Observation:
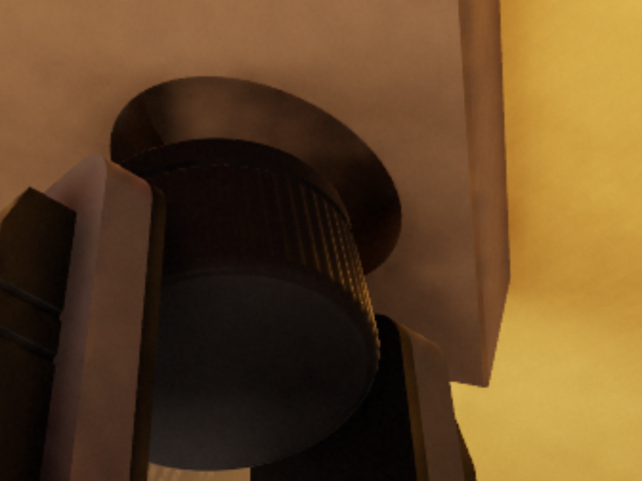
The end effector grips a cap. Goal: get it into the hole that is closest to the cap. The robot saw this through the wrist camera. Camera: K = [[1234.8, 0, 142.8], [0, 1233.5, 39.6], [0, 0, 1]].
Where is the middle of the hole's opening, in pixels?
(250, 189)
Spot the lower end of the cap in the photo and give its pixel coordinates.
(205, 247)
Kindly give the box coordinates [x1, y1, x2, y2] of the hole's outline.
[110, 76, 402, 288]
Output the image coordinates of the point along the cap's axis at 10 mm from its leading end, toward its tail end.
(214, 320)
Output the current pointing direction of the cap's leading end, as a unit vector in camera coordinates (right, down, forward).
[-0.05, -0.57, 0.82]
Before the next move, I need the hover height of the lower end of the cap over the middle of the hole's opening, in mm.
7.5
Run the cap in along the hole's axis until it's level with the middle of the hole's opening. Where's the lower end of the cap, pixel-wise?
(228, 194)
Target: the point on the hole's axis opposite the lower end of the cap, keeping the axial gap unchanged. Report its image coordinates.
(228, 242)
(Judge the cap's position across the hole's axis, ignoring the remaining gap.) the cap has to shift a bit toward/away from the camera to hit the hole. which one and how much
toward, 2.4 mm
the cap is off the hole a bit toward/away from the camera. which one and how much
away, 2.4 mm
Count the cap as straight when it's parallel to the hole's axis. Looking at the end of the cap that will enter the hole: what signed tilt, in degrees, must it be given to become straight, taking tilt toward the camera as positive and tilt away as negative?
14°
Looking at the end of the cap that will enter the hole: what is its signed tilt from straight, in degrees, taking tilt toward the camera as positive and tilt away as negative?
-14°
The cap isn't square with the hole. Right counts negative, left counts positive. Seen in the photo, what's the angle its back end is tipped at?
-21°
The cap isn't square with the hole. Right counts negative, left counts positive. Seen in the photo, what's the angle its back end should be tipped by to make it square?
21°
